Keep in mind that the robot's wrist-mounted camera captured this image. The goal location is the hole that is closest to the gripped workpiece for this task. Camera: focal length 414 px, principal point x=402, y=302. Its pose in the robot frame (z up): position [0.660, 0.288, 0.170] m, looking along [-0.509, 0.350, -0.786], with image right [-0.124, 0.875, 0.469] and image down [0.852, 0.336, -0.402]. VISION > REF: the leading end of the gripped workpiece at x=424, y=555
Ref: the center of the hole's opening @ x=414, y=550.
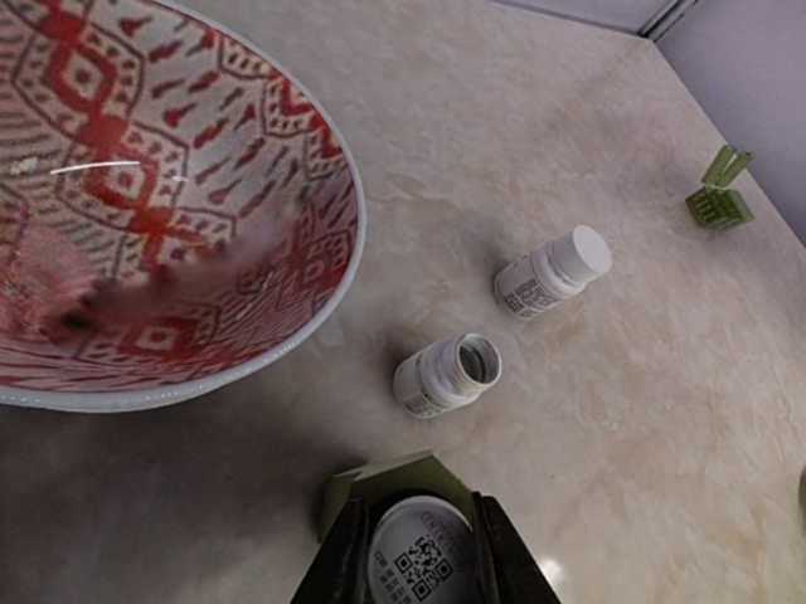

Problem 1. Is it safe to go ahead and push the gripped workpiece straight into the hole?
No. Tilt the gripped workpiece's back end 5 deg down in the image, pivoting on its leading end. Move the gripped workpiece 2 mm left. Then guide it straight in.
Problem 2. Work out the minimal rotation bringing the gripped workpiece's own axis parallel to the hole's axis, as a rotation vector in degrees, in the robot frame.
[-2, 4, 3]
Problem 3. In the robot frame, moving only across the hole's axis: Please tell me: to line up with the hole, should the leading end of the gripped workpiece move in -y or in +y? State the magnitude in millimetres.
-y, 2 mm
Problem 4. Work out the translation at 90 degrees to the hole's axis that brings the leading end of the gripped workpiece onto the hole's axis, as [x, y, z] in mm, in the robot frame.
[0.0, -2.0, -1.1]
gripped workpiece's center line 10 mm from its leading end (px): x=423, y=564
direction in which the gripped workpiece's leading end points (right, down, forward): [0.06, 0.37, 0.93]
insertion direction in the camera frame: [0.03, 0.28, 0.96]
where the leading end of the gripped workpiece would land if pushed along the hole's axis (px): x=424, y=551
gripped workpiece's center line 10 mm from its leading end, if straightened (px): x=424, y=569
